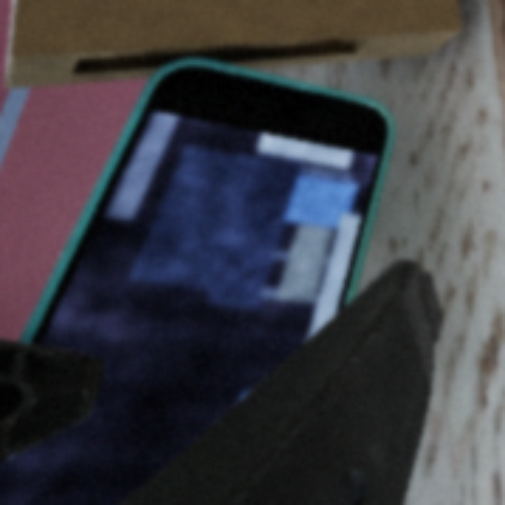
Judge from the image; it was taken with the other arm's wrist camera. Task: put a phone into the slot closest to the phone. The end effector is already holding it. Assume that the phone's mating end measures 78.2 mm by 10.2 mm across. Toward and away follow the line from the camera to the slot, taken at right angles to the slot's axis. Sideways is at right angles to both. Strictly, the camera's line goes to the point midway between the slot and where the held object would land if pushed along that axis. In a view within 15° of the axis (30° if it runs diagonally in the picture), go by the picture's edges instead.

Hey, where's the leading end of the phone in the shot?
(288, 84)
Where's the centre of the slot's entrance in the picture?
(234, 55)
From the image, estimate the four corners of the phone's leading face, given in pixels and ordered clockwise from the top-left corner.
(188, 53), (385, 100), (375, 110), (181, 66)
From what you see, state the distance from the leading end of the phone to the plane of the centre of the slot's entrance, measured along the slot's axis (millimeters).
11.0 mm
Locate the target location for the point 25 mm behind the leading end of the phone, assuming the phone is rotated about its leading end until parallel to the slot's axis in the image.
(292, 156)
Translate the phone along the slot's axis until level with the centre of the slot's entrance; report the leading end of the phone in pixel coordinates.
(287, 53)
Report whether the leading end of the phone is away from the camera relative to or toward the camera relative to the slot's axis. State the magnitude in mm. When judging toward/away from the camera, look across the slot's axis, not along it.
Unclear from this view: probably between 4.0 mm away and 18.0 mm away. I'd look again from closer, or from another side.
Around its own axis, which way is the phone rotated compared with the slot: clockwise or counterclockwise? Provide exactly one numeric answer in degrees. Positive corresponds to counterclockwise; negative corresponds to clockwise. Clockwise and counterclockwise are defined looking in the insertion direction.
0.6
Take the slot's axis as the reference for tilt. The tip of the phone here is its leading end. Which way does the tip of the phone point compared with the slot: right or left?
Right
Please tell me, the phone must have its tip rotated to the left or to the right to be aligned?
To the left.
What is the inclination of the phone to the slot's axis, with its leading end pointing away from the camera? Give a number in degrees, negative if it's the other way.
11.1
